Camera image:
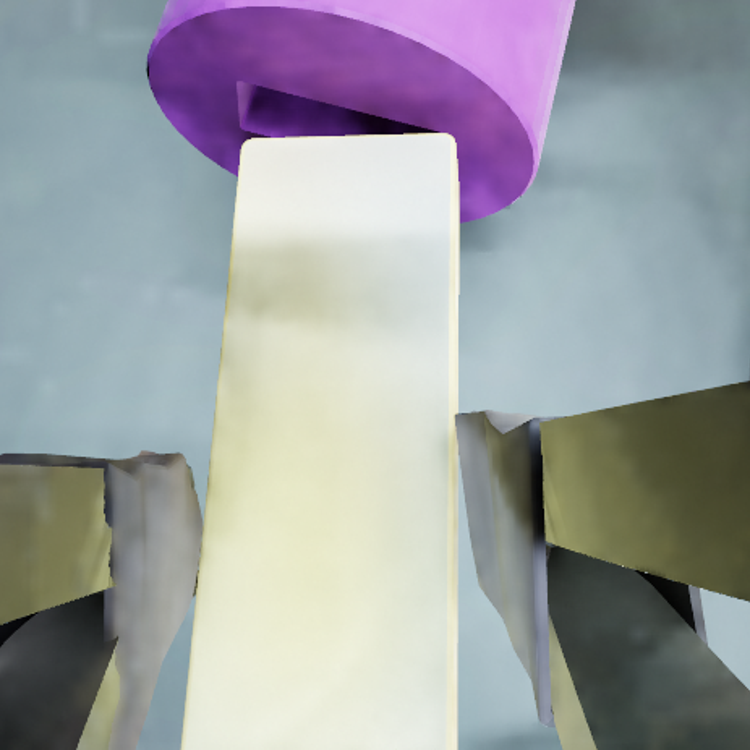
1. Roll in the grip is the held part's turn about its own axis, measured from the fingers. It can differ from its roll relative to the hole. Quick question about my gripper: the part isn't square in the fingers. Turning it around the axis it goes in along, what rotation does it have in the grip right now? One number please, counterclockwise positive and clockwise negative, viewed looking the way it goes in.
5.4°
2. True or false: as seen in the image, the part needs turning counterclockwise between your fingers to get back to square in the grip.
False
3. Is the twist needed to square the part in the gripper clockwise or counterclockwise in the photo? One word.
clockwise
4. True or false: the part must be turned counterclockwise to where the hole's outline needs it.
False
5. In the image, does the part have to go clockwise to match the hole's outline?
Yes.
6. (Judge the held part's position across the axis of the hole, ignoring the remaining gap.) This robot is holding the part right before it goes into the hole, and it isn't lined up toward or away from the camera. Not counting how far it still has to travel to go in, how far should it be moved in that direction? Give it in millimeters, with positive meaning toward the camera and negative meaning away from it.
-7.3 mm
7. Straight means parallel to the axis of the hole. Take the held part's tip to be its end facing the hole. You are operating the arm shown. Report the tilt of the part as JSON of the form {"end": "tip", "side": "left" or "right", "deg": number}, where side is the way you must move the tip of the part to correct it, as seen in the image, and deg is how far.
{"end": "tip", "side": "right", "deg": 11.3}
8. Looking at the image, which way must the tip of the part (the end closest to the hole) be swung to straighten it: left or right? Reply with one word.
right
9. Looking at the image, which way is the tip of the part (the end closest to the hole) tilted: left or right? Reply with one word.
left
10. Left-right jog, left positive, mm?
2.6 mm
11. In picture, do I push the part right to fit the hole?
No
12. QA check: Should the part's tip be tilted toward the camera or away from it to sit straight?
The tip should be tilted 5.7° toward the camera.
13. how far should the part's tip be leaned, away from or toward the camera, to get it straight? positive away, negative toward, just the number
-5.7°
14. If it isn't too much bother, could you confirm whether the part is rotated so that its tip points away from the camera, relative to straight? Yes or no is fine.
Yes
